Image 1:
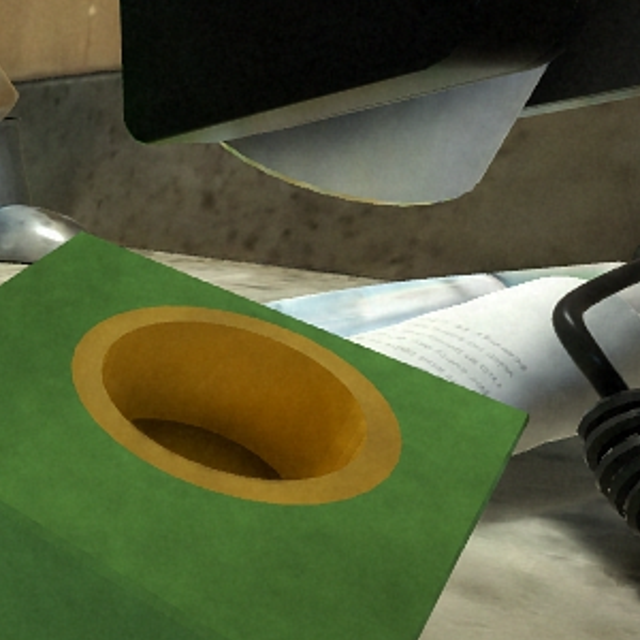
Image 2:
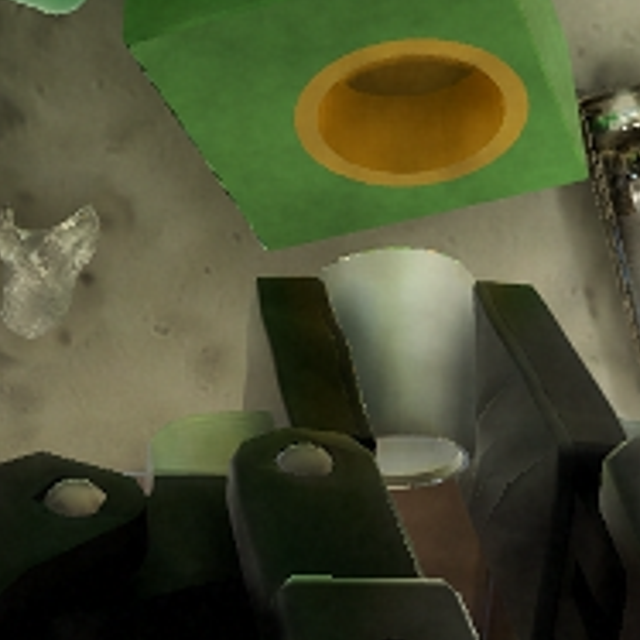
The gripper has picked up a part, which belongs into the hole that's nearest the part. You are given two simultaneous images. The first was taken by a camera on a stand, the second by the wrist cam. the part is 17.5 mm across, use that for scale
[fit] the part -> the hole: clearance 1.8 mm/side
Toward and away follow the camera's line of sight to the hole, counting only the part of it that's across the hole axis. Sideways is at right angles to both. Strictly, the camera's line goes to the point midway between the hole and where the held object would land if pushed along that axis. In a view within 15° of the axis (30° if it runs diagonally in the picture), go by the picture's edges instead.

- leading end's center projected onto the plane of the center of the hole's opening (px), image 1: (207, 408)
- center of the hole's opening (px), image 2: (410, 116)
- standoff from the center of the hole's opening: 22.6 mm
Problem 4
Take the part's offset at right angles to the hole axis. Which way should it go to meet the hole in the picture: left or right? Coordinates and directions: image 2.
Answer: Right
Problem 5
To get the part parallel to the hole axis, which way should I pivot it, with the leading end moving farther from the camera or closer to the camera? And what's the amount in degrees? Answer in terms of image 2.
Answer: farther, 4°
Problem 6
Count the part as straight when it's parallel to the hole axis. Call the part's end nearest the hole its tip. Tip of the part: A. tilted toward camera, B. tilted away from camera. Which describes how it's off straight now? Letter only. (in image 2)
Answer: A
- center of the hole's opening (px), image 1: (229, 392)
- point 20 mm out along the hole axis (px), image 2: (421, 262)
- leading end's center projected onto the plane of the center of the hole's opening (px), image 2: (380, 121)
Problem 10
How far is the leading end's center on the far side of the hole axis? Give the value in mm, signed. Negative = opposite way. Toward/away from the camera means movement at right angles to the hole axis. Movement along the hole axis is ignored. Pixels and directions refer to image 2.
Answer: 0.5
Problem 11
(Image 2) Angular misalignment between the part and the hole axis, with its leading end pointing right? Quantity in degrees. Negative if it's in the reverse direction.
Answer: 0
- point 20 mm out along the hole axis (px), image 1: (336, 163)
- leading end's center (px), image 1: (329, 138)
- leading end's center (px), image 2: (390, 287)
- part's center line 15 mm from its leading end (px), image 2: (400, 418)
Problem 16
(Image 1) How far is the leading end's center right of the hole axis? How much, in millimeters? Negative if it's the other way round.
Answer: -1.0
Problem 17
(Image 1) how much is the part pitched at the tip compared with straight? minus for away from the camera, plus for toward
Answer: -2°
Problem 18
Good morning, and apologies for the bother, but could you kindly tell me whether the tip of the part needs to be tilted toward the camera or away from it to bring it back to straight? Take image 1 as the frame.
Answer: Toward
